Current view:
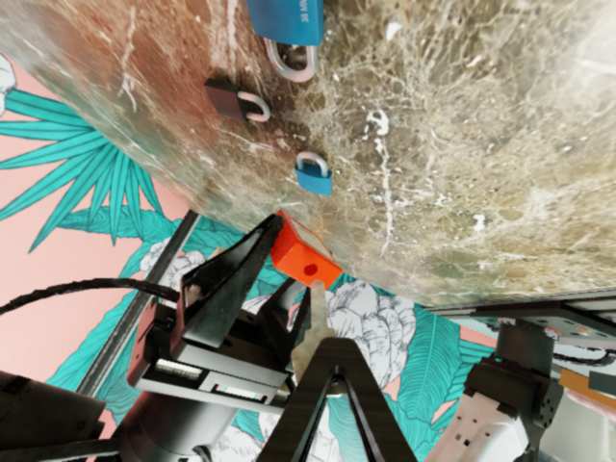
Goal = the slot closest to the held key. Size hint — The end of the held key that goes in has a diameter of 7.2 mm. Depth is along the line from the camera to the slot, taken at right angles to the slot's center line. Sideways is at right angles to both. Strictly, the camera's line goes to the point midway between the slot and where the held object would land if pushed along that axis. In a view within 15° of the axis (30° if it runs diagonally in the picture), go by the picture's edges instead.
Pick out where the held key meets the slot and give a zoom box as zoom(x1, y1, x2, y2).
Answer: zoom(260, 240, 360, 340)
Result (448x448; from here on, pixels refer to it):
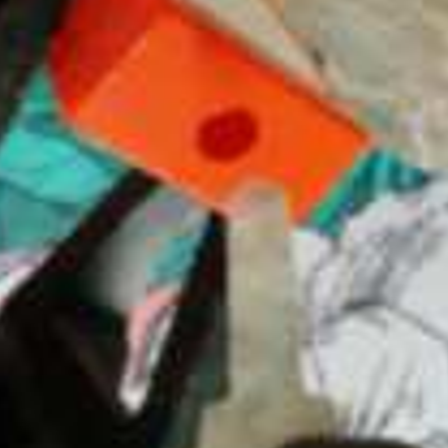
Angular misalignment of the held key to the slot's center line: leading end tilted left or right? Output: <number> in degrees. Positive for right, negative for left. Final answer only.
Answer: 18.0
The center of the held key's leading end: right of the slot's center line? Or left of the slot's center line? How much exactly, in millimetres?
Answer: 0 mm
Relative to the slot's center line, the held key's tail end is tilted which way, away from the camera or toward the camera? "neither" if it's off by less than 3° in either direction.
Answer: neither
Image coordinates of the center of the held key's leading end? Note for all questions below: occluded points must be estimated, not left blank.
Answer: [256, 184]
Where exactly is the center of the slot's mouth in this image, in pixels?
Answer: [227, 134]
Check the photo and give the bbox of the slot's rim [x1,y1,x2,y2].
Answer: [195, 106, 259, 162]
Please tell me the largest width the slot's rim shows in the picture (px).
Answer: 67 px
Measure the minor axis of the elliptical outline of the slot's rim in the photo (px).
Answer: 52 px
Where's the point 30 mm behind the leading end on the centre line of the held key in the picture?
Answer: [268, 411]
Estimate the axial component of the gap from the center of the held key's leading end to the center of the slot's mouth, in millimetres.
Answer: 10 mm
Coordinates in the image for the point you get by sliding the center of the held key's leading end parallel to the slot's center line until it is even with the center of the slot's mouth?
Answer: [230, 134]
